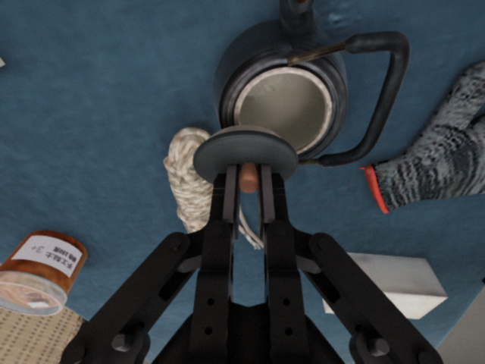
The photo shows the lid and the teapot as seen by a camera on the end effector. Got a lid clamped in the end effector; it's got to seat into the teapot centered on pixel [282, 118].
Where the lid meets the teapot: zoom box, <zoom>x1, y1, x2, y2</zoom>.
<zoom>100, 0, 370, 270</zoom>
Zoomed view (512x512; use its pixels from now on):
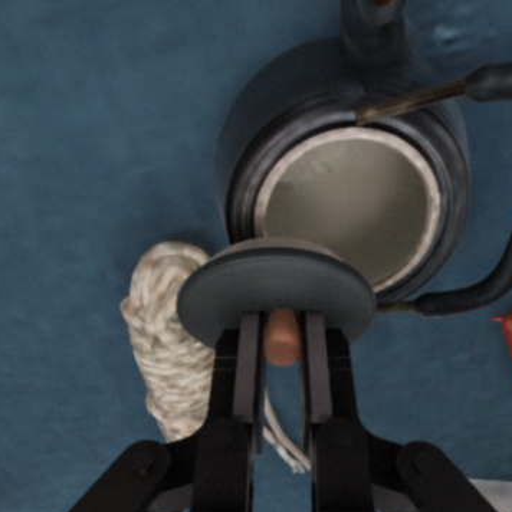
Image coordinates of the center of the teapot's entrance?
(345,224)
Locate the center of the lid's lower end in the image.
(276,285)
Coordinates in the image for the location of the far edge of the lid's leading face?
(285,323)
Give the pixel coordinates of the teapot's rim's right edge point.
(430,214)
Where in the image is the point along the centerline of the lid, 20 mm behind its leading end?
(275,340)
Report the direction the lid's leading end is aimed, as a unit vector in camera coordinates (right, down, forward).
[0.01, -0.88, 0.47]
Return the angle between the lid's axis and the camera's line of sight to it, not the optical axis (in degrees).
55°
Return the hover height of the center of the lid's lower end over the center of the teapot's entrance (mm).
13.5 mm
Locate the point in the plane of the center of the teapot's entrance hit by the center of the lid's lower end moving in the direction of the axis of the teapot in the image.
(276,263)
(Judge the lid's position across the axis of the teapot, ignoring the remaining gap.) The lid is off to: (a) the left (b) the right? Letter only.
a
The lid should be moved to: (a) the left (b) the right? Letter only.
b
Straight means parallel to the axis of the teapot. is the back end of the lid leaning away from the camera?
yes
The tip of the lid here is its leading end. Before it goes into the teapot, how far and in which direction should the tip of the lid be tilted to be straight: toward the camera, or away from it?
21° away from the camera
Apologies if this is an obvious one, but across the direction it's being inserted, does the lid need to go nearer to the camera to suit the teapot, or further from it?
nearer
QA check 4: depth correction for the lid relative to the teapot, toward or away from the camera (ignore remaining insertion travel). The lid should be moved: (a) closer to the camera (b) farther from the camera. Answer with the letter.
a
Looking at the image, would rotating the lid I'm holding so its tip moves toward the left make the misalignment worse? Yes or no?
No
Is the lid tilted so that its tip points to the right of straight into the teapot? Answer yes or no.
yes
